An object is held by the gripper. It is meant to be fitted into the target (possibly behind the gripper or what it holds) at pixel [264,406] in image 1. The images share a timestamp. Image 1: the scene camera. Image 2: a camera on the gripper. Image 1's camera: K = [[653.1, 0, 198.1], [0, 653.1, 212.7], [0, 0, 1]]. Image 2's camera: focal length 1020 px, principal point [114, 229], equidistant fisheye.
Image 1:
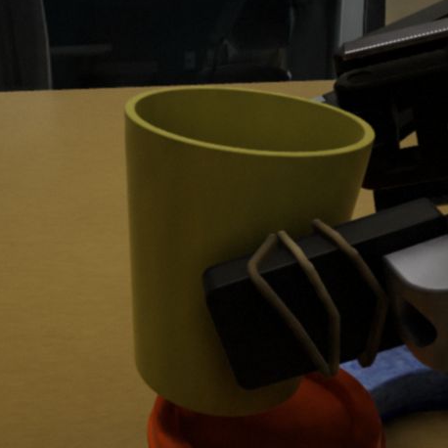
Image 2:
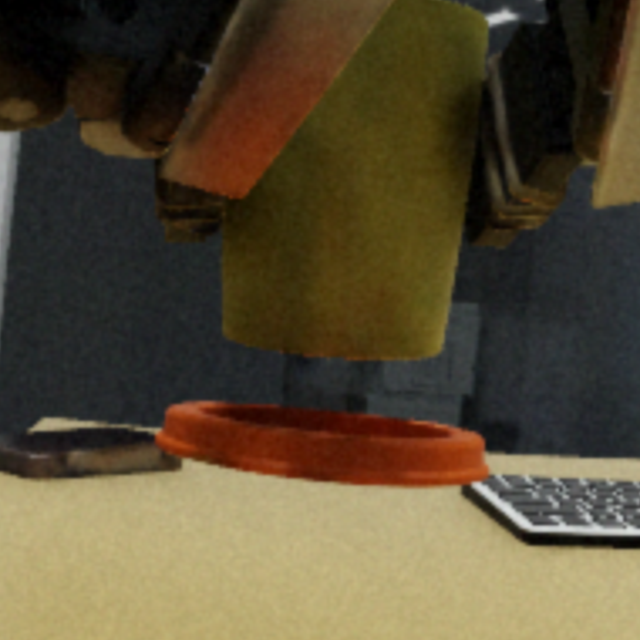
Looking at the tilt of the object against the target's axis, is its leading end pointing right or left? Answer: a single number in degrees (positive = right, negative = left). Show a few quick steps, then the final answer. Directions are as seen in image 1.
Leading end at [218, 360]
50 mm back along its center line: [246, 135]
If it were straight, that would be at [216, 133]
The difference has a component of 30.1 px right
At about 5.44 px/mm, that's 30.1 / 5.44 = 5.5 mm
Its back end leans asin(5.5 / 50) = 6° that way, so its leading end points left
=> -6
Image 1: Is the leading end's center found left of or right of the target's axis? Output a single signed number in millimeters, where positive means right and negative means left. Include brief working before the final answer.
Leading end at [218, 360], target at [264, 406]
Gap along the axis ≈ 11.9 mm
Pushed straight in, it lands at [219, 405]
Its miss has a component of 45.7 px left
Scale that way ≈ 4.55 px/mm
Offset = 45.7 / 4.55 = 10.0 mm
=> -10.0
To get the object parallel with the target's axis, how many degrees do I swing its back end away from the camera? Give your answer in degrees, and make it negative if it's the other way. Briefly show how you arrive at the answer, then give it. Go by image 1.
If it were straight, the object would be seen about 55° from end-on
It's seen about 55° from end-on
Its back end leans 55 - 55 = 0°
=> 0
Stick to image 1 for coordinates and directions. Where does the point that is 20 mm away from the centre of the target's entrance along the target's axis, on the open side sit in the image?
[266, 328]
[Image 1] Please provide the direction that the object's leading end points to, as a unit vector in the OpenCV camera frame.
[-0.09, 0.92, 0.39]
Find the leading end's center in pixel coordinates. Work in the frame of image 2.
[331, 344]
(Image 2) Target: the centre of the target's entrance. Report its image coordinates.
[326, 421]
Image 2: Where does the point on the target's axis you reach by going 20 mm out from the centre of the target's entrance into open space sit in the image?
[338, 292]
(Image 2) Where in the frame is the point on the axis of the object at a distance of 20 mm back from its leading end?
[341, 222]
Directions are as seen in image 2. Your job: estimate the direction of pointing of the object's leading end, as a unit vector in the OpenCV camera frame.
[-0.07, 1.00, 0.02]
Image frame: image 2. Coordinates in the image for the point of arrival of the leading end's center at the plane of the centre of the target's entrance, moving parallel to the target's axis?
[324, 416]
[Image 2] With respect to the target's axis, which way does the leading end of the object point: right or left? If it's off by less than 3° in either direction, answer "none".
none
